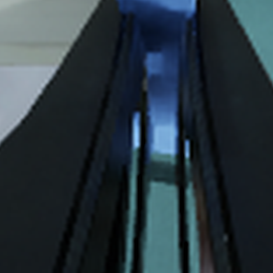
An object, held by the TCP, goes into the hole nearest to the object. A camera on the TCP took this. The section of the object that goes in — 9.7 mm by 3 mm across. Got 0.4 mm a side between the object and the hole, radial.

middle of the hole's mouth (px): (165, 172)
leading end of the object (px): (162, 143)
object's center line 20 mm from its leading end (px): (161, 83)
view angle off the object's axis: 23°
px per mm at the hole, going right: 5.0
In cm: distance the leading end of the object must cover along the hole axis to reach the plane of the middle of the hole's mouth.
Hard to tell when looking along the axis: roughly 2.40 to 4.00 cm. A side view would help.
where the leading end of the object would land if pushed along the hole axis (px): (163, 188)
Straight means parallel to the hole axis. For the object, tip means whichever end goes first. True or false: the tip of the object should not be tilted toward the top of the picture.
False
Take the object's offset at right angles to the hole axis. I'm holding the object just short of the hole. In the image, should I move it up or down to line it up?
up
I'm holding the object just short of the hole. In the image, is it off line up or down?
down
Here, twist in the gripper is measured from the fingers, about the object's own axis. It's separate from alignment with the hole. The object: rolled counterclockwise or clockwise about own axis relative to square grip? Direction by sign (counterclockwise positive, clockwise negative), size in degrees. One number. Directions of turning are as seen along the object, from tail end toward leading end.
-9
